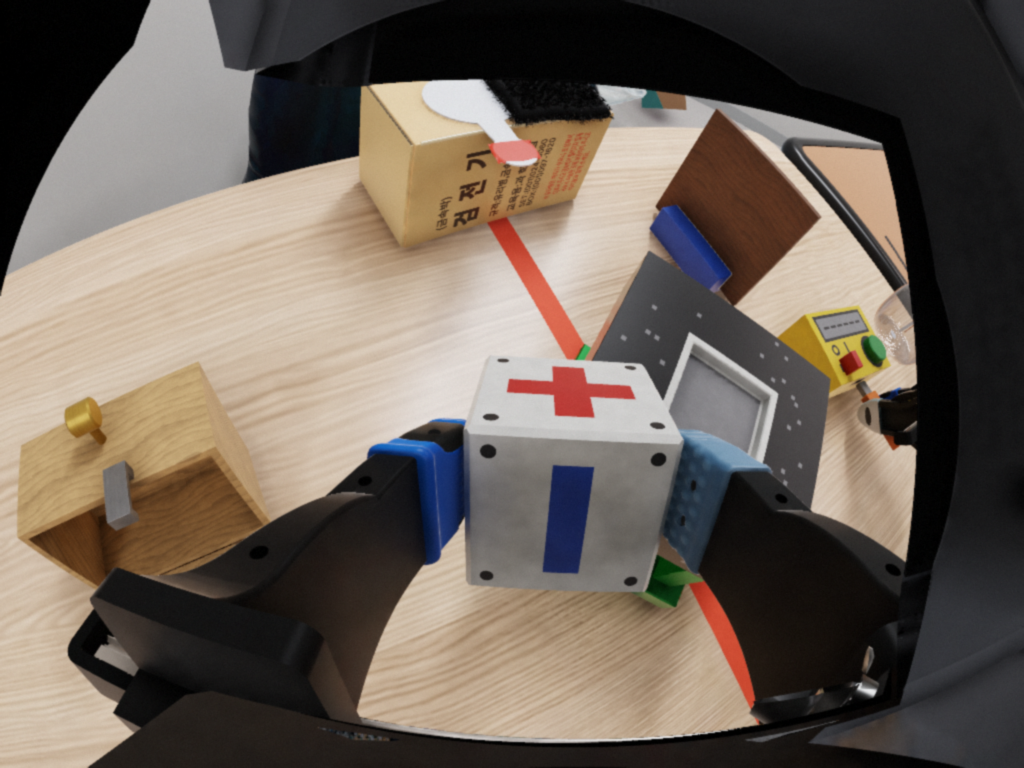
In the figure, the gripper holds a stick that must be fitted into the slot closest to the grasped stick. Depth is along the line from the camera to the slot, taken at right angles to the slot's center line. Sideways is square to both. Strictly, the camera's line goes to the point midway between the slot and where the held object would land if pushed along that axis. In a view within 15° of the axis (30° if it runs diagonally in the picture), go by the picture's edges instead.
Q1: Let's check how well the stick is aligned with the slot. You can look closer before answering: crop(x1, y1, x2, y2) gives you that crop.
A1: crop(820, 330, 920, 430)
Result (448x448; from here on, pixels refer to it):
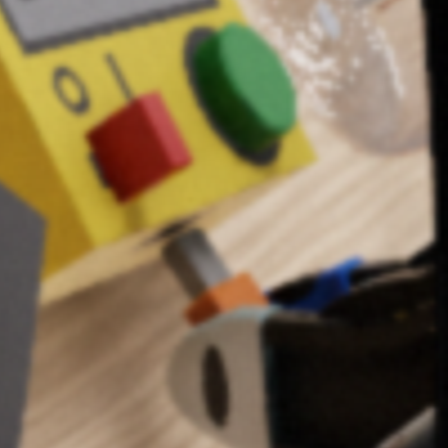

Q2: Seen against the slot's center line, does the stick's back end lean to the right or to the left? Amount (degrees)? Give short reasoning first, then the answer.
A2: Leading end at (177, 237)
10 mm back along its center line: (203, 275)
If it were straight, that would be at (198, 279)
The difference has a component of 7.0 px to the right
At about 4.48 px/mm, that's 7.0 / 4.48 = 1.6 mm
Its back end leans asin(1.6 / 10) = 9° that way, so its leading end points to the left
=> right, 9°

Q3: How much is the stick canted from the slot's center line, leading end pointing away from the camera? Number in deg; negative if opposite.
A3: 4
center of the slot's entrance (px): (171, 230)
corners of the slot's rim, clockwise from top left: (142, 244), (167, 228), (199, 216), (174, 232)
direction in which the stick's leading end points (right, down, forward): [-0.36, -0.79, 0.49]
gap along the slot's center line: 1.4 mm
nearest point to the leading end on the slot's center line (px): (174, 236)
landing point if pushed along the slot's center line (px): (175, 231)
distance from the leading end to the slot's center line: 7.5 mm
